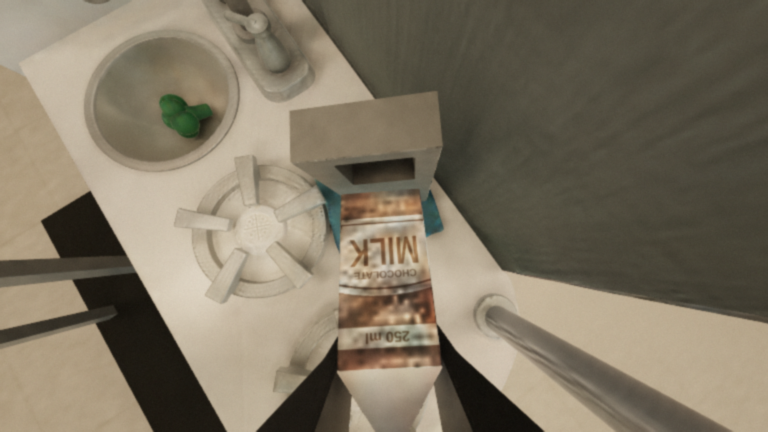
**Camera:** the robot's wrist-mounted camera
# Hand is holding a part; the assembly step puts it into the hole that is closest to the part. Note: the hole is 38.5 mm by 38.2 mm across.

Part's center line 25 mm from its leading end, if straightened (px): x=385, y=254
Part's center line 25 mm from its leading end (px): x=385, y=253
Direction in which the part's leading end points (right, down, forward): [-0.05, -0.92, 0.39]
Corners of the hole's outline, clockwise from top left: x=333, y=165, x=415, y=157, x=414, y=179, x=353, y=185
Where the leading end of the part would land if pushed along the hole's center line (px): x=380, y=174
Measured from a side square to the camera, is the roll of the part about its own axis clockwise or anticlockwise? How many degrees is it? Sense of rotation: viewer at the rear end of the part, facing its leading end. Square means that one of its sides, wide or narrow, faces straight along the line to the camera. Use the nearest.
3° anticlockwise
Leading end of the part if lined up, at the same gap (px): x=381, y=207
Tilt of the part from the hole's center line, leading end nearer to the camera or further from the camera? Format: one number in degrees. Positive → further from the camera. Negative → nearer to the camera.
+16
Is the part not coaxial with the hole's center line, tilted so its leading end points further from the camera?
Yes
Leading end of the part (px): x=382, y=208
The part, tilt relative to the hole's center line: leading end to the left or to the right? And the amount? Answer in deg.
1° right
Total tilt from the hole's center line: 16°
